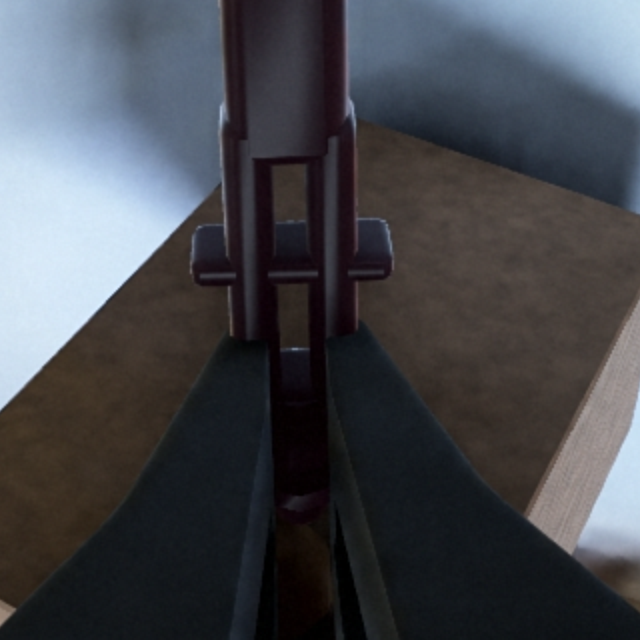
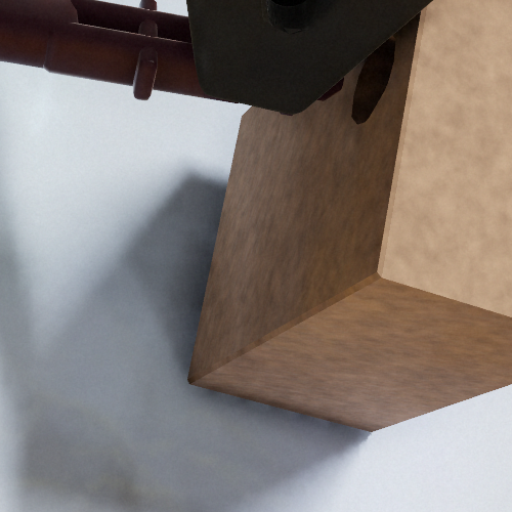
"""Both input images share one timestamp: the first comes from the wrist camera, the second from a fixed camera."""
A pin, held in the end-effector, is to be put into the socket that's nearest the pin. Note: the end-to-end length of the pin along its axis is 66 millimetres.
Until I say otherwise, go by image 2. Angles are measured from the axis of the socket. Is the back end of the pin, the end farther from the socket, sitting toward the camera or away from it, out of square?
Away from it
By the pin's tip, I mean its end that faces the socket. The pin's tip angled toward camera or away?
toward
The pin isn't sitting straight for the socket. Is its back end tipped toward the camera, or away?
Away
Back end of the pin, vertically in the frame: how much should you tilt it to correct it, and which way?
9°, up
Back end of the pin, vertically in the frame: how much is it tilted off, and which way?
9°, down
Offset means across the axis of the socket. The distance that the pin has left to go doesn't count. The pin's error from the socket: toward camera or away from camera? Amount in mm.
Away from camera, 5.0 mm.
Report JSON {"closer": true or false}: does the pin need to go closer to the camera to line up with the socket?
{"closer": true}
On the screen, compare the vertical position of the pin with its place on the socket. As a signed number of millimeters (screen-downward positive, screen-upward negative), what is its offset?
+1.8 mm
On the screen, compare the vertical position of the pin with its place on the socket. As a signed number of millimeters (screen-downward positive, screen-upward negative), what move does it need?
-1.8 mm
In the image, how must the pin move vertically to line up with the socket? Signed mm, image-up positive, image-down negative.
+1.8 mm
